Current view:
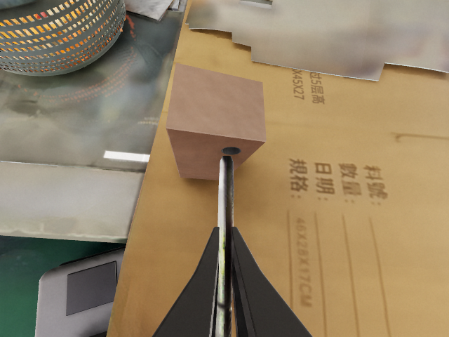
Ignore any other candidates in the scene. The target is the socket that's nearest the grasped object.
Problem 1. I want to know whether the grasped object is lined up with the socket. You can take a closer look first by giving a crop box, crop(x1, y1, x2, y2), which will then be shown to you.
crop(190, 130, 290, 230)
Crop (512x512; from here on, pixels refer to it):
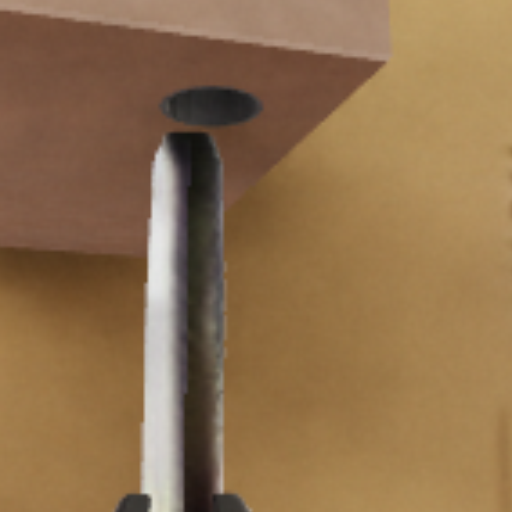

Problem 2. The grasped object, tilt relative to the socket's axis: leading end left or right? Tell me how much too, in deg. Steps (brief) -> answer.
Leading end at (188, 131)
30 mm back along its center line: (184, 380)
If it were straight, that would be at (183, 382)
The difference has a component of 0.2 px right
At about 8.75 px/mm, that's 0.2 / 8.75 = 0.0 mm
Its tail end leans asin(0.0 / 30) = 0° that way
So: 0°

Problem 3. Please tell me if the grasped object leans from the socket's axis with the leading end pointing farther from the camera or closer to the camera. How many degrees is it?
11° closer

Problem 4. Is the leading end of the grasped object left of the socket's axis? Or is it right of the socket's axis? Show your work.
Leading end at (188, 131), socket at (211, 107)
Gap along the axis ≈ 1.3 mm
Pushed straight in, it lands at (189, 121)
Its miss has a component of 22.1 px left
Scale that way ≈ 8.35 px/mm
Offset = 22.1 / 8.35 = 2.6 mm
So: Left

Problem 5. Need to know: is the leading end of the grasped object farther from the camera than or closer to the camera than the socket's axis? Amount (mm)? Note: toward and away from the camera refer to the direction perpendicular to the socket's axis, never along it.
4.3 mm farther
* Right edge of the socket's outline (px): (258, 108)
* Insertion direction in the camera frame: [0.02, -0.96, 0.29]
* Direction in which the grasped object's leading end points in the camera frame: [0.02, -0.99, 0.10]
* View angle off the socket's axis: 66°
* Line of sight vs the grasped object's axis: 79°
